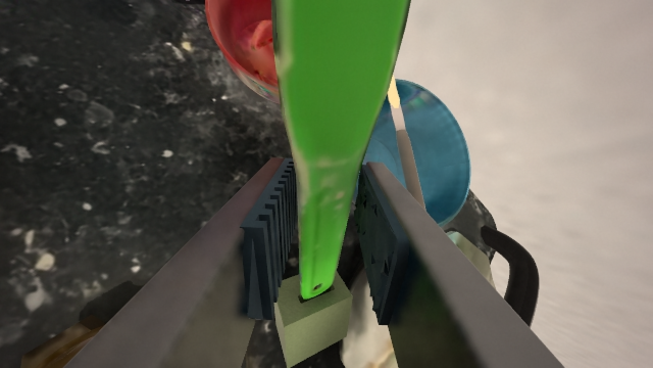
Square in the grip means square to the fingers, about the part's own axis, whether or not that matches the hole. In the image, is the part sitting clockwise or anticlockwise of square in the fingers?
anticlockwise
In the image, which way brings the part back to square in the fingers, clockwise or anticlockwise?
clockwise
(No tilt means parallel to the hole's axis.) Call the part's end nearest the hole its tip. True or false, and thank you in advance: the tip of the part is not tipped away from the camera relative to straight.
False
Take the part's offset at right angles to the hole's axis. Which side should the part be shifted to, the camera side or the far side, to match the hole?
The far side, 2.0 mm.
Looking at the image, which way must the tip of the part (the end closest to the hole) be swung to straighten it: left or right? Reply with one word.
right
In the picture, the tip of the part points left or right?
left
